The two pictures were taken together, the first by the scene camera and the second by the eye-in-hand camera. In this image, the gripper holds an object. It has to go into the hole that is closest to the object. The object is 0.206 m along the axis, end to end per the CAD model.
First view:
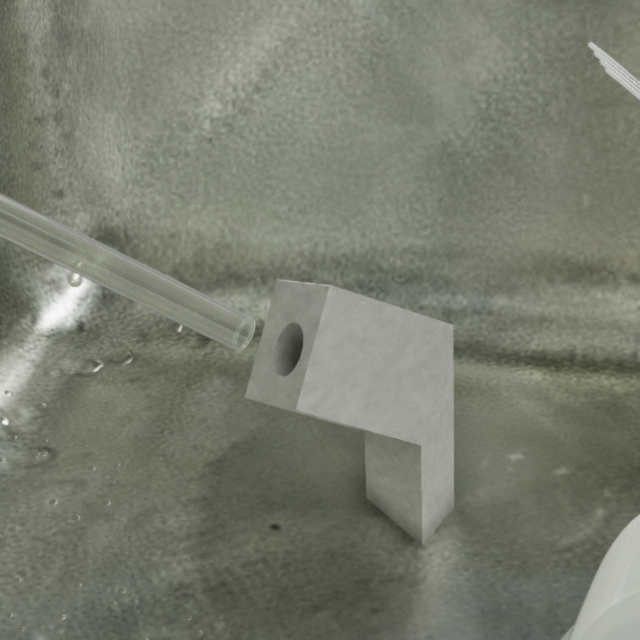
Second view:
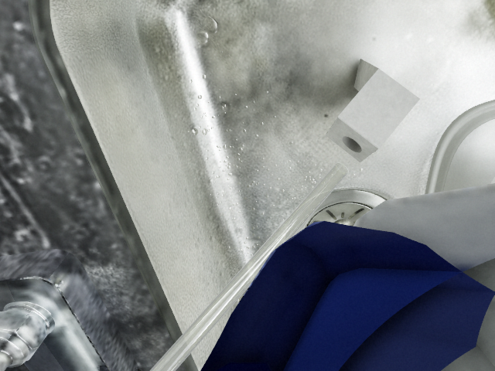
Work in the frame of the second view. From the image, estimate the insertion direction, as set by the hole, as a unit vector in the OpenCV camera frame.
[0.65, -0.75, 0.12]
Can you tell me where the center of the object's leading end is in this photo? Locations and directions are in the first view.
[245, 334]
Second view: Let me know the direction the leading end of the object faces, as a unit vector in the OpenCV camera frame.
[0.67, -0.69, 0.26]
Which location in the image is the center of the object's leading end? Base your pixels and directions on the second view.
[342, 168]
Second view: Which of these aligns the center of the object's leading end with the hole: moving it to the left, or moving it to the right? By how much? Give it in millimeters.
left, 5.0 mm
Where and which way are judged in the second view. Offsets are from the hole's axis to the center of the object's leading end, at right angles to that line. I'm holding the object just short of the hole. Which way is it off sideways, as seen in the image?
Right.
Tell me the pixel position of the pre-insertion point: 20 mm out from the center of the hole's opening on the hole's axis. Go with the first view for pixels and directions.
[226, 330]
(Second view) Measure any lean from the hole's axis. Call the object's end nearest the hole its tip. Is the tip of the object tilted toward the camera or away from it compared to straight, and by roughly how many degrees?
Away from the camera, 9°
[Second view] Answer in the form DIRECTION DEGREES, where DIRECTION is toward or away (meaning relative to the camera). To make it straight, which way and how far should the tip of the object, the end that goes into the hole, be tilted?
toward 9
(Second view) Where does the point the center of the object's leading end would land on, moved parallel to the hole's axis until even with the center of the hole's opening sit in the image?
[357, 149]
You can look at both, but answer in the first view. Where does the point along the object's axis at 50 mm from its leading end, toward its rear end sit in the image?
[87, 257]
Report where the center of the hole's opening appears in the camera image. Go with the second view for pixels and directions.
[351, 144]
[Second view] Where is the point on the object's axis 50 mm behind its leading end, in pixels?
[293, 223]
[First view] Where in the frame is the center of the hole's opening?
[288, 349]
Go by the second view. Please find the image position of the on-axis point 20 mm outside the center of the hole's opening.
[333, 167]
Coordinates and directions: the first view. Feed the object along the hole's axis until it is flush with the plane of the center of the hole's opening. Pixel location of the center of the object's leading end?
[297, 350]
